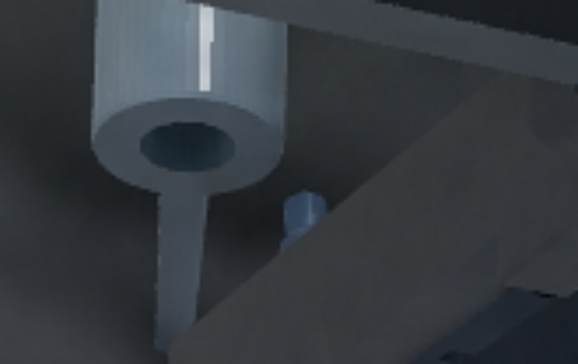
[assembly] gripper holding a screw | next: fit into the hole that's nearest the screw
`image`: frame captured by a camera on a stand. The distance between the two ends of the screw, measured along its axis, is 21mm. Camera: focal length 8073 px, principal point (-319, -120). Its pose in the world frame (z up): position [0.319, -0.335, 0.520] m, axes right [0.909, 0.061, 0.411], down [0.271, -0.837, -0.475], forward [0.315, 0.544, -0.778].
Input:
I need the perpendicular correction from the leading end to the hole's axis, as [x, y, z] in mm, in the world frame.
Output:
[-9.3, 0.0, -2.1]
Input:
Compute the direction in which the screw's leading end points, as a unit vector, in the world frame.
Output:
[-0.01, 0.98, -0.18]
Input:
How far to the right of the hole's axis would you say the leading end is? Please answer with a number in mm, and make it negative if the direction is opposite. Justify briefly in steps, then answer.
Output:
Leading end at (303, 191), hole at (187, 147)
Gap along the axis ≈ 2.4 mm
Pushed straight in, it lands at (304, 165)
Its miss has a component of 116.7 px to the right
Scale that way ≈ 12.64 px/mm
Offset = 116.7 / 12.64 = 9.2 mm
Answer: 9.2
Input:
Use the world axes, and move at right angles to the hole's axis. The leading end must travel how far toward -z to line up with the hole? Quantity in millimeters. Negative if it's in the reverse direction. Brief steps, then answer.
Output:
Move to the right ≈ -9.2 mm, along [0.89, 0.00, 0.45]
Move further from the camera ≈ -2.3 mm, along [0.45, 0.00, -0.89]
z: -9.2 × 0.45 + -2.3 × -0.89 = -2.1 mm
Answer: 2.1
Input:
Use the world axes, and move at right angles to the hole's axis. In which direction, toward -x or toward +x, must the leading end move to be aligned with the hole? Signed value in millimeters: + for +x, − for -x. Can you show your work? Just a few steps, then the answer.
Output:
Move to the right ≈ -9.2 mm, along [0.89, 0.00, 0.45]
Move further from the camera ≈ -2.3 mm, along [0.45, 0.00, -0.89]
x: -9.2 × 0.89 + -2.3 × 0.45 = -9.2 mm
Answer: -9.2
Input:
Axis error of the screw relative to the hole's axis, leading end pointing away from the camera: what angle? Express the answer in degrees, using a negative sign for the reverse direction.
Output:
9
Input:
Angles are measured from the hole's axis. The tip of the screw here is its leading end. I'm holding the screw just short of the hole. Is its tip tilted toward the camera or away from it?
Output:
Away from the camera.
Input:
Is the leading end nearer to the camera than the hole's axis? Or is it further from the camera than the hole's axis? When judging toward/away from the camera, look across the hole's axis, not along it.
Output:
further
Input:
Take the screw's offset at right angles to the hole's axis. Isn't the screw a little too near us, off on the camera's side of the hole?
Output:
No
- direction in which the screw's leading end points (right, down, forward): [-0.03, -0.74, 0.67]
